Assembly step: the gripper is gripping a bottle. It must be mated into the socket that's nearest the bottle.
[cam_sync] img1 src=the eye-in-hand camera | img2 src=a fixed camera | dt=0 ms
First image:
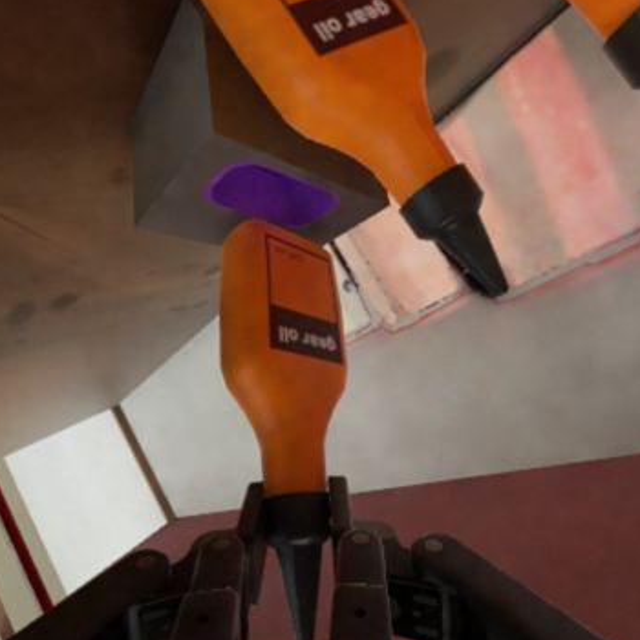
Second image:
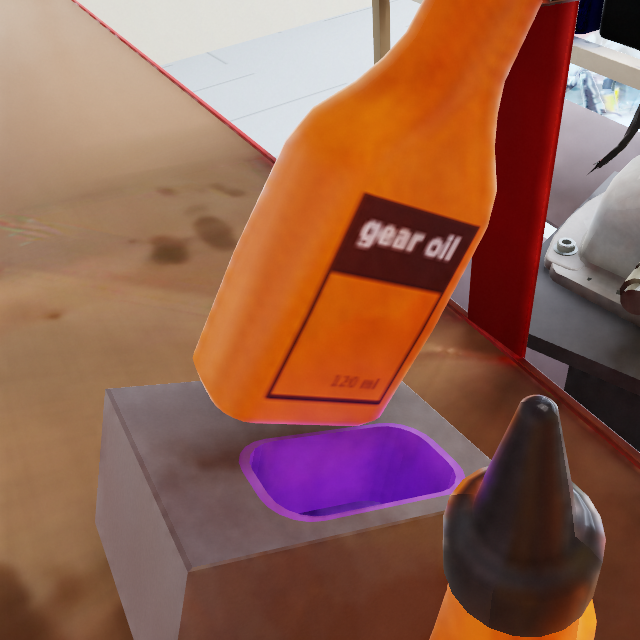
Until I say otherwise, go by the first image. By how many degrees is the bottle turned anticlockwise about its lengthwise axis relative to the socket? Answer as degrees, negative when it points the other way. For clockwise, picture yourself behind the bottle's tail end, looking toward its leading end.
+2
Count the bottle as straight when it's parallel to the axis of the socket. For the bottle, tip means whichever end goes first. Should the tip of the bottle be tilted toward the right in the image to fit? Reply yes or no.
no
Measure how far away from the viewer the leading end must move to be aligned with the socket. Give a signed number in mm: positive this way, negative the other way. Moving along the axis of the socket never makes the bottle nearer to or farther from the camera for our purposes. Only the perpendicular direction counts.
-24.4
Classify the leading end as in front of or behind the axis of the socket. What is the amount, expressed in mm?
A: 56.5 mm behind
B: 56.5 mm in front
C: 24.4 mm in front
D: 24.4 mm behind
D
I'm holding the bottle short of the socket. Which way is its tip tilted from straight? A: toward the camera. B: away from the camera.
B
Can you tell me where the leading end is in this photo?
(279, 248)
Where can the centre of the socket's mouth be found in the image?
(275, 199)
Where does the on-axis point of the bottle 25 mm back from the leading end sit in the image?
(282, 289)
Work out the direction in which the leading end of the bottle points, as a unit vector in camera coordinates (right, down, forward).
[-0.09, -0.86, 0.50]
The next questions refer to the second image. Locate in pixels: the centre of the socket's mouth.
(355, 466)
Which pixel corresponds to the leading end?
(286, 394)
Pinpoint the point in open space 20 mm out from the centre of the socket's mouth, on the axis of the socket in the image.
(371, 404)
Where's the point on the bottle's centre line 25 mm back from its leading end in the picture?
(322, 321)
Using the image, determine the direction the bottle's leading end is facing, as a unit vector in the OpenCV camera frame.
[-0.41, 0.82, 0.39]
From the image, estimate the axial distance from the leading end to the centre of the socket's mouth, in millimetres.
13.2
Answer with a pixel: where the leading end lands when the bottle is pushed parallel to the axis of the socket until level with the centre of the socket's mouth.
(278, 433)
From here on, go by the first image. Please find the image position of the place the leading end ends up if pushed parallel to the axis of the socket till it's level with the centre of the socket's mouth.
(276, 225)
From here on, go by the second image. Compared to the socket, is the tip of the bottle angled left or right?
Left.
